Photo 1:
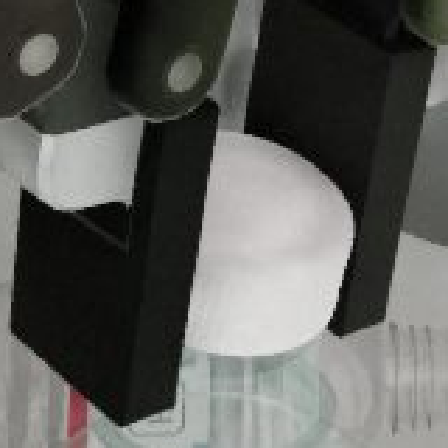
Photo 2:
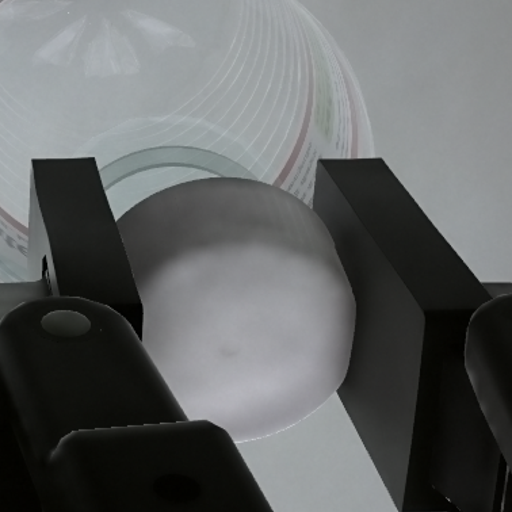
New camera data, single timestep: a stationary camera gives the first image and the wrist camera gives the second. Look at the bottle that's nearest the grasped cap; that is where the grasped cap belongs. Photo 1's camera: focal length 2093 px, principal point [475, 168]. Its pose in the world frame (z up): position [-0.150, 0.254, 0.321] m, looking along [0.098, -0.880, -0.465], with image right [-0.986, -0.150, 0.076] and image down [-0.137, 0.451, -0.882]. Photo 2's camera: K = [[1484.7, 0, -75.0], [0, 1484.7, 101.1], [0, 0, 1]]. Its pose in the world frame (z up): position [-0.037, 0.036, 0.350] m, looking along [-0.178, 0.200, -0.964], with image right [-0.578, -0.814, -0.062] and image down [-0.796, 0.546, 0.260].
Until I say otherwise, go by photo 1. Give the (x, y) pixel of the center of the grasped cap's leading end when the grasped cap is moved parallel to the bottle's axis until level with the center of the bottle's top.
[215, 381]

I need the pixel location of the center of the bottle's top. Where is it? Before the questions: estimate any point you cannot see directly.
[214, 401]

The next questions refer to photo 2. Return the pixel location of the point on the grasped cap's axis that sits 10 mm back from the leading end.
[229, 341]

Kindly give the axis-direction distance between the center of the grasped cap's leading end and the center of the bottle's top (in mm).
15

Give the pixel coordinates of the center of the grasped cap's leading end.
[211, 285]

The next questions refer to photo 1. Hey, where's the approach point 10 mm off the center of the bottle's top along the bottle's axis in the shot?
[216, 327]

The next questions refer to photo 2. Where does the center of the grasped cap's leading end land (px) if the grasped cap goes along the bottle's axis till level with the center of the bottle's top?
[196, 238]

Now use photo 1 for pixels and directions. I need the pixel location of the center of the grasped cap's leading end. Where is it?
[218, 274]

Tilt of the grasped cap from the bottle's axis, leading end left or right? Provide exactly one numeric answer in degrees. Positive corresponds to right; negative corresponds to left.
-11

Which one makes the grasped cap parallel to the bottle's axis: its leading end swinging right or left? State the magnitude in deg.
11 degrees right

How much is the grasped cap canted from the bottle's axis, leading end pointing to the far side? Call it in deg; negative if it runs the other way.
8

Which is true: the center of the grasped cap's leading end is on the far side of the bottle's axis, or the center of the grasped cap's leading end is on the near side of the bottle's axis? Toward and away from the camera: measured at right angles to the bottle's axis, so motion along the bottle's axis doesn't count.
far side

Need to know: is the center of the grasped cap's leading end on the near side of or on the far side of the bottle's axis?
far side

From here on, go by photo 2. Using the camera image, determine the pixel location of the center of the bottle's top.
[172, 262]

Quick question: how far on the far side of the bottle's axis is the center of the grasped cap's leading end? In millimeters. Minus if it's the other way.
-2

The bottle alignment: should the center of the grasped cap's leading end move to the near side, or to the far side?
far side
